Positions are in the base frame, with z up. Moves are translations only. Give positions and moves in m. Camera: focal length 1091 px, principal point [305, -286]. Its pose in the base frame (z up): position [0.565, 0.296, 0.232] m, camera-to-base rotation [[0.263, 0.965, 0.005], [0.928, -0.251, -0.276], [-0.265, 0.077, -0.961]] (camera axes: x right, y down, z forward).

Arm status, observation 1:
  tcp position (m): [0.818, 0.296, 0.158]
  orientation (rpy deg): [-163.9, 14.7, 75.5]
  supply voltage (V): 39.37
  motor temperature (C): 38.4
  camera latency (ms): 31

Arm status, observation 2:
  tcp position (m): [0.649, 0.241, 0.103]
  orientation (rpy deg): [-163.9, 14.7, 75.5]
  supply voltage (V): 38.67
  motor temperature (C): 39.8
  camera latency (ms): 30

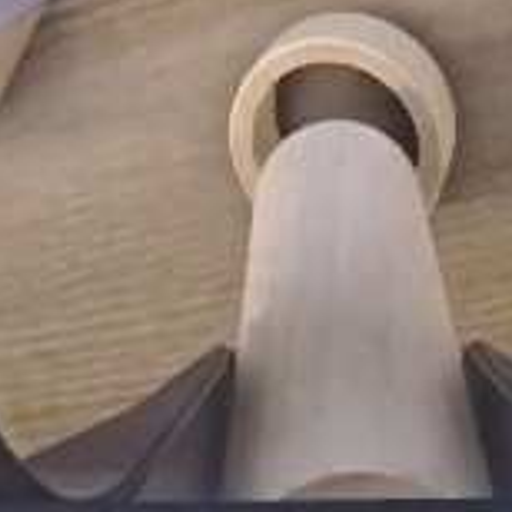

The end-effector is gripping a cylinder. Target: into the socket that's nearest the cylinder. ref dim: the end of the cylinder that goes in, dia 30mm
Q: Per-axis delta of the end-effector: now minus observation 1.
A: [-0.169, -0.055, -0.055]
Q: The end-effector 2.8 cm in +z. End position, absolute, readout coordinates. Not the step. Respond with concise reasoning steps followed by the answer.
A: Now at [0.649, 0.241, 0.103]
Move by [0.000, 0.000, 0.028]
x: 0.649 + 0.000 = 0.649
y: 0.241 + 0.000 = 0.241
z: 0.103 + 0.028 = 0.131
Answer: [0.649, 0.241, 0.131]
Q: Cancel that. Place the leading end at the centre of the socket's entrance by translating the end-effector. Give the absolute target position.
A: [0.643, 0.239, 0.094]
